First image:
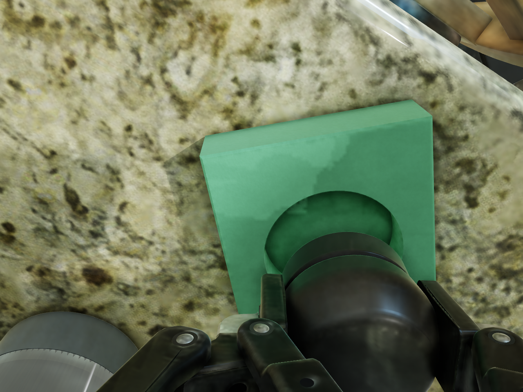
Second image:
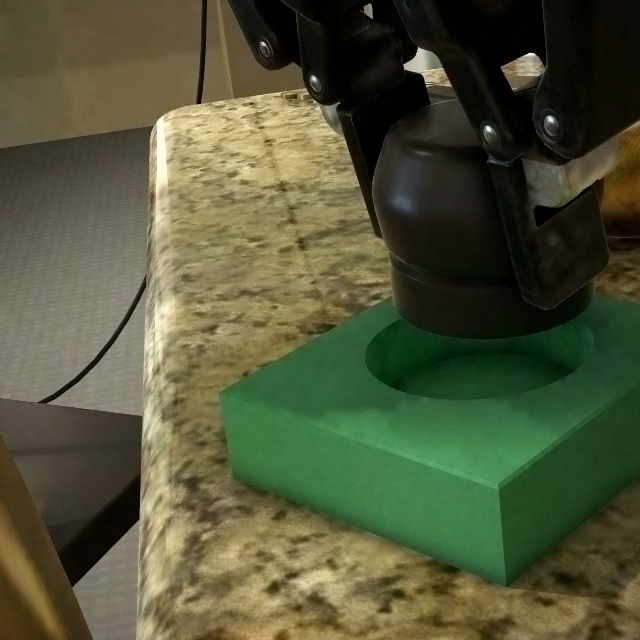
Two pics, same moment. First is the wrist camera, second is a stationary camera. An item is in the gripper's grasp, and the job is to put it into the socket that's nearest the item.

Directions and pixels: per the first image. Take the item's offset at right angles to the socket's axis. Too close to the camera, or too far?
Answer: Too far.
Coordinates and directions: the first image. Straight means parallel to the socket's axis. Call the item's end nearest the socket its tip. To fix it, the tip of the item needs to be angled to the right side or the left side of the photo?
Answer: It needs to be angled to the left side.
